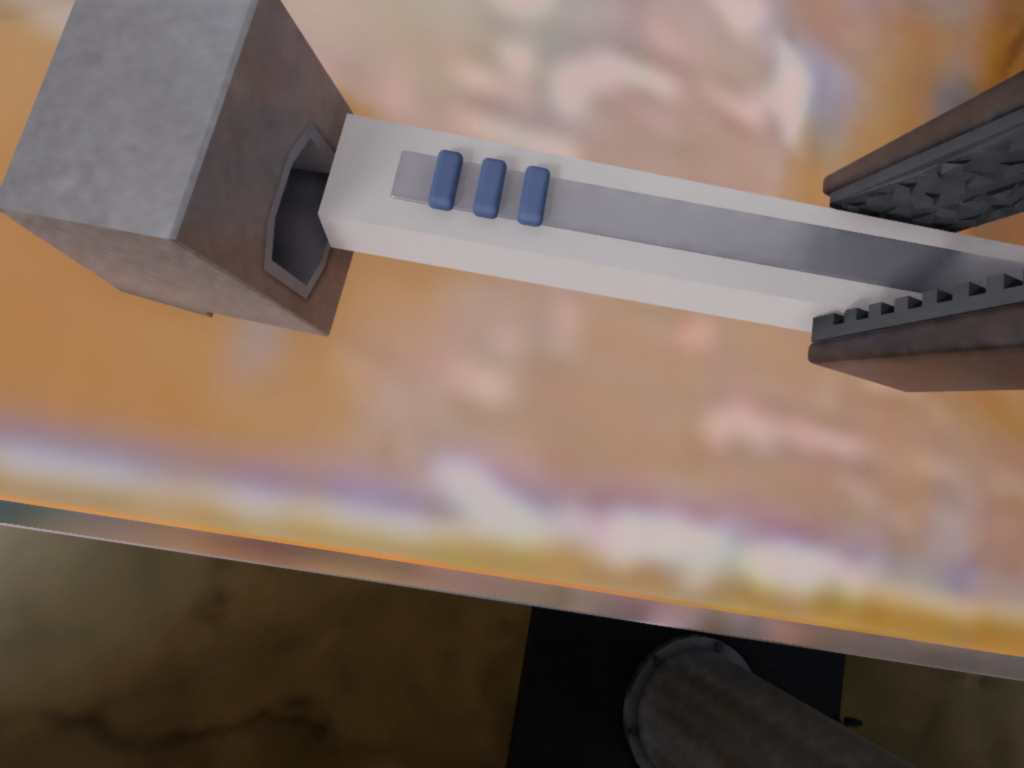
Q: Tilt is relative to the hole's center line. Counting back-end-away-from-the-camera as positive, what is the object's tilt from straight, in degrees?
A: 12 degrees
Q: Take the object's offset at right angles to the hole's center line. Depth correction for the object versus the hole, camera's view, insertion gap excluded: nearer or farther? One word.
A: nearer
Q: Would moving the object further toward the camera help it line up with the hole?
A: Yes
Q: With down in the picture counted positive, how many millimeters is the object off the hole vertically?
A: -6.0 mm
